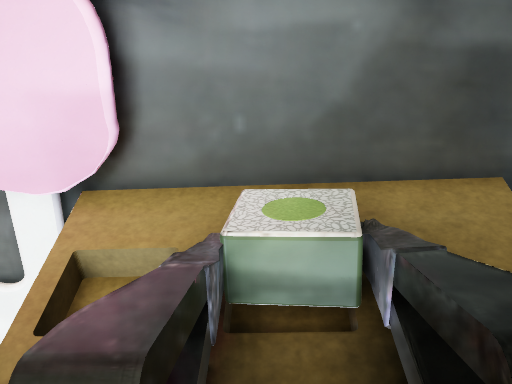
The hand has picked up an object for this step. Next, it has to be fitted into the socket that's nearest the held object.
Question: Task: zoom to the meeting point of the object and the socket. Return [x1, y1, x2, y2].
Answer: [140, 94, 430, 384]
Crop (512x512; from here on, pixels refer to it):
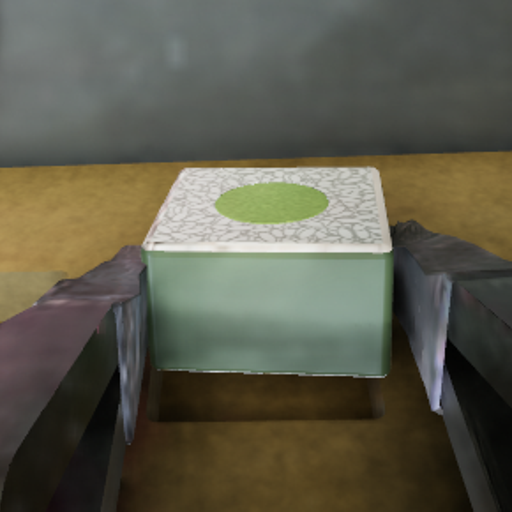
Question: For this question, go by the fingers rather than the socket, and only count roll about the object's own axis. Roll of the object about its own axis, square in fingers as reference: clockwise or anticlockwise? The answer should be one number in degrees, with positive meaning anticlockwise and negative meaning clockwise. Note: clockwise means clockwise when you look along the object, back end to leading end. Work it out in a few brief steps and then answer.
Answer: Across its leading end, its midline runs from [168, 310] to [385, 315]
Square in the fingers, that would run from [166, 317] to [383, 308]
So it's rolled about 7° clockwise
=> -7
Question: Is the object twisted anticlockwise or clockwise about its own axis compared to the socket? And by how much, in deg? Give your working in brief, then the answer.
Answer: Across its leading end, its midline runs from [168, 310] to [385, 315]
Matched to the socket, that would run from [167, 315] to [384, 310]
So it's rolled about 5° clockwise
=> 5° clockwise
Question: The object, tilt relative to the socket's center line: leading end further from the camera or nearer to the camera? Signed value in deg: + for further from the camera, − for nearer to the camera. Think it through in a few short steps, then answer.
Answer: If it were straight, the object would be seen about 46° from end-on
It's seen about 58° from end-on
Its back end leans 58 - 46 = 12° further from the camera, so its leading end points nearer to the camera
=> -12
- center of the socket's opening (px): [261, 336]
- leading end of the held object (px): [274, 313]
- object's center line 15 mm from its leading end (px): [272, 236]
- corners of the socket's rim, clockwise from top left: [161, 268], [360, 262], [386, 419], [145, 423]
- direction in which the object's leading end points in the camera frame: [0.05, 0.92, 0.39]
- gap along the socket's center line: 5.5 mm
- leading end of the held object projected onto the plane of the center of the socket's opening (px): [275, 335]
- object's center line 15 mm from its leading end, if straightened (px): [273, 246]
